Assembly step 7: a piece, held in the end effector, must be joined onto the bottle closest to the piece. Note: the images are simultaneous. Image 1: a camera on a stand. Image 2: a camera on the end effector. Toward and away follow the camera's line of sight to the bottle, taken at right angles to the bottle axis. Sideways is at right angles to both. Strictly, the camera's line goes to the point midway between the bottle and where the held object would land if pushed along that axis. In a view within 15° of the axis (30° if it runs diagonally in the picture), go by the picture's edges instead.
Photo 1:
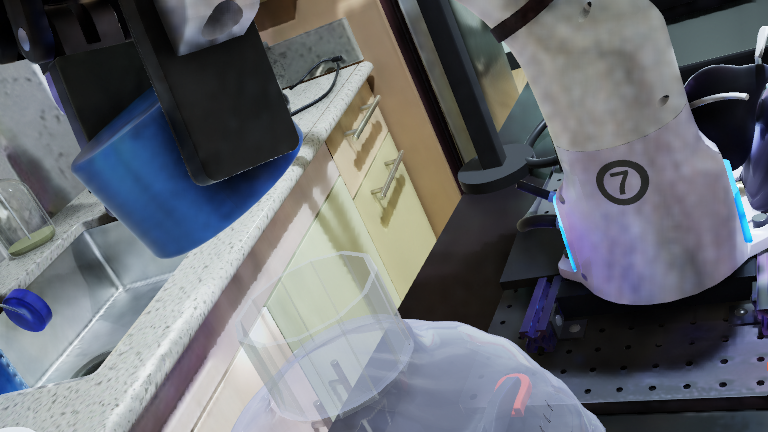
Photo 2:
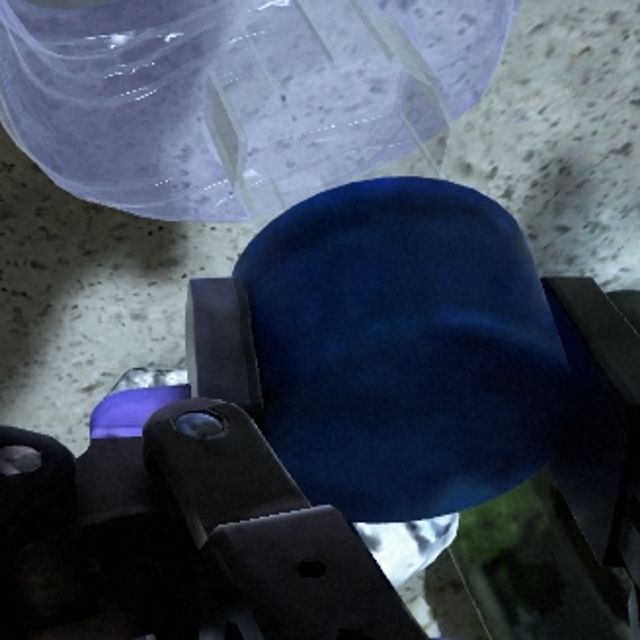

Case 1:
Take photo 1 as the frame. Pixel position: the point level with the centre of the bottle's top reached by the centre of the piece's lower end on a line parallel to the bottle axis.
[288, 298]
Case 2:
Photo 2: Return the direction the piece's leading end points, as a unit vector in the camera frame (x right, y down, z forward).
[-0.04, -0.78, 0.63]
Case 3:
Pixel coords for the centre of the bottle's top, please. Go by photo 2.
[346, 160]
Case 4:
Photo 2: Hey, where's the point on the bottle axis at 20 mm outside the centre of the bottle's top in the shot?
[387, 234]
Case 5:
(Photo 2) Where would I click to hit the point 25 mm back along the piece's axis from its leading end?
[406, 430]
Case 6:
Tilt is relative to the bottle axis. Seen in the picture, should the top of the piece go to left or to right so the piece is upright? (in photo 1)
right
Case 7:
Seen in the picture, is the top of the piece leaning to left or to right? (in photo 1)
left
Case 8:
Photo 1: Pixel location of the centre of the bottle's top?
[304, 296]
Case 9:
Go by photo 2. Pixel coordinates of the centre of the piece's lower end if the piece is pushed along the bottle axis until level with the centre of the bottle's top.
[317, 172]
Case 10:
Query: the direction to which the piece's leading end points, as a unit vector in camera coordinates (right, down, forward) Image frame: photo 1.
[0.58, 0.72, 0.39]
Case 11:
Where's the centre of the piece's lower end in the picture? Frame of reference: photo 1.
[231, 194]
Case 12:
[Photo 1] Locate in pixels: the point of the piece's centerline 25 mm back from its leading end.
[152, 106]
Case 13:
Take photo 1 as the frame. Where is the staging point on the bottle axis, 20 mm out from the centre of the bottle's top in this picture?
[266, 224]
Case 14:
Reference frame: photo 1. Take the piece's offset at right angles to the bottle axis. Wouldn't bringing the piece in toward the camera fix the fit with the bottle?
Yes
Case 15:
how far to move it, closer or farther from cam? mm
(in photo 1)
closer, 3 mm
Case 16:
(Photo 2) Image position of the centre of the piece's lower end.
[375, 282]
